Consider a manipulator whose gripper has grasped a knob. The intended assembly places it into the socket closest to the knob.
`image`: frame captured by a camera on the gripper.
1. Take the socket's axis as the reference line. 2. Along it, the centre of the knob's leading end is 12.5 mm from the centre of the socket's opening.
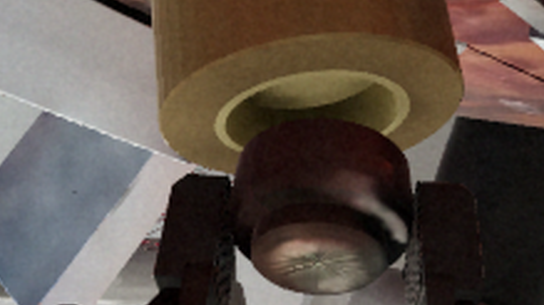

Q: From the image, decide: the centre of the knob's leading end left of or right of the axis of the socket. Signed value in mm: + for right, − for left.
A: 0.5

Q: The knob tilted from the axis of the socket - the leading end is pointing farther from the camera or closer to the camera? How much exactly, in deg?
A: 16° farther

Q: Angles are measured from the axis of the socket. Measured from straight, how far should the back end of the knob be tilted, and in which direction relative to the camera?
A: 16°, away from the camera

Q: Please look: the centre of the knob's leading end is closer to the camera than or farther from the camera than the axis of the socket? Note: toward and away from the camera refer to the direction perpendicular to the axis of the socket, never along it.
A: closer

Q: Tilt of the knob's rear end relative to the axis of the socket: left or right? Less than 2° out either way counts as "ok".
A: left

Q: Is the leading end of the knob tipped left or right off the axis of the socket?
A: right
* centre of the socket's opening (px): (312, 120)
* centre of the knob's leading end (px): (323, 175)
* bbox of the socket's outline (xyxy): [225, 76, 399, 156]
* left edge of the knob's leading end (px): (237, 176)
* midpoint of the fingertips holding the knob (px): (321, 200)
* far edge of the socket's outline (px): (317, 154)
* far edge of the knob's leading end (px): (326, 223)
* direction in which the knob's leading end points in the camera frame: [0.06, -0.81, 0.59]
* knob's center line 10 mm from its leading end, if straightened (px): (330, 232)
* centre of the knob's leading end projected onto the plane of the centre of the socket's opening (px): (313, 108)
